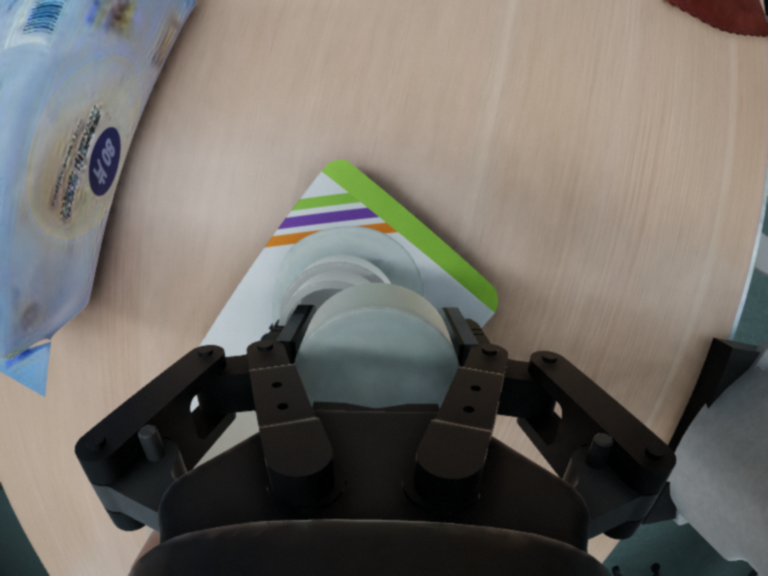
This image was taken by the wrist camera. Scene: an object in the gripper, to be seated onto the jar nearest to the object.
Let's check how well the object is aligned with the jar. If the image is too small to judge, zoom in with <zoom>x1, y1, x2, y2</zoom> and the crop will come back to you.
<zoom>250, 230, 560, 540</zoom>
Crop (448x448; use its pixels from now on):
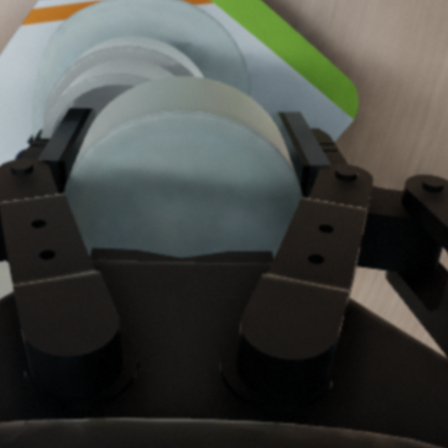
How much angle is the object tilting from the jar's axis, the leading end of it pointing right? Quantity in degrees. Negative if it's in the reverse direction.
-1
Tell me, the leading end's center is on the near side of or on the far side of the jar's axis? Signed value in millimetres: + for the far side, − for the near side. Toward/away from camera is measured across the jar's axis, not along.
0.5
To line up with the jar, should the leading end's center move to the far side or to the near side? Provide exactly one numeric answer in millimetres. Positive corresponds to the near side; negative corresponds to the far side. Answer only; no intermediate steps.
0.5
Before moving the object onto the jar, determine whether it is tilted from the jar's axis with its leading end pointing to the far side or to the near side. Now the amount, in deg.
Near side, 5°
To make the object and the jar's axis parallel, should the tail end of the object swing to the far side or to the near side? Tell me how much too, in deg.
Near side, 5°
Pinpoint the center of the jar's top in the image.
[121, 155]
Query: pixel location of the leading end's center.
[183, 176]
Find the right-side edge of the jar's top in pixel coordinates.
[204, 169]
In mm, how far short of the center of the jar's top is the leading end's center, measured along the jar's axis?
5.3 mm
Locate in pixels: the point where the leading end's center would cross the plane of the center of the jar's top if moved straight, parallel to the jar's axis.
[184, 168]
